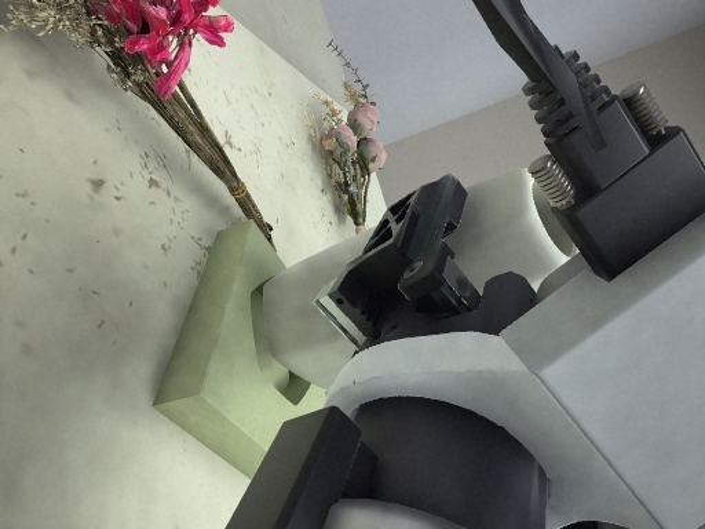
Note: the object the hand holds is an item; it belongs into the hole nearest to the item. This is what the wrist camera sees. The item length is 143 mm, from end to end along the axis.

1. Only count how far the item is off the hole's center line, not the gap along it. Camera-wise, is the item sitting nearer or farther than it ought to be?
farther
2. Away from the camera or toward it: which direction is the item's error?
Away from the camera.
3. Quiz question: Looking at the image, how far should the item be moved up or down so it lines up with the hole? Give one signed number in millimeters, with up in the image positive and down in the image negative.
-3.8 mm
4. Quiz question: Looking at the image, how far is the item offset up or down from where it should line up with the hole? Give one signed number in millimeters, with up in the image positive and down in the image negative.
+3.8 mm
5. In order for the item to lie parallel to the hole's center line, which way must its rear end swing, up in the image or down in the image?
down
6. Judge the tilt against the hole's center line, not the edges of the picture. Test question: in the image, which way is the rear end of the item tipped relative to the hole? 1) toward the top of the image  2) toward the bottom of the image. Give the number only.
1
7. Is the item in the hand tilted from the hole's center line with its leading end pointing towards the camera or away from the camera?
away
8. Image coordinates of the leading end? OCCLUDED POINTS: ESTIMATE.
[314, 322]
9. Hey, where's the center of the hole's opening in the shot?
[286, 337]
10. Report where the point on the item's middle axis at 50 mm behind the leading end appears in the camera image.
[376, 295]
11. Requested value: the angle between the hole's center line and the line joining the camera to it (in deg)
64°
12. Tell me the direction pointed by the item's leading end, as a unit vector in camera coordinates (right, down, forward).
[-0.67, 0.35, 0.65]
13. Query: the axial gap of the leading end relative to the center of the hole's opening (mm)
17.4 mm
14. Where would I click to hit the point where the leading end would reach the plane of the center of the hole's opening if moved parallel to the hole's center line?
[287, 330]
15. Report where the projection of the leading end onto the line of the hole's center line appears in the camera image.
[313, 329]
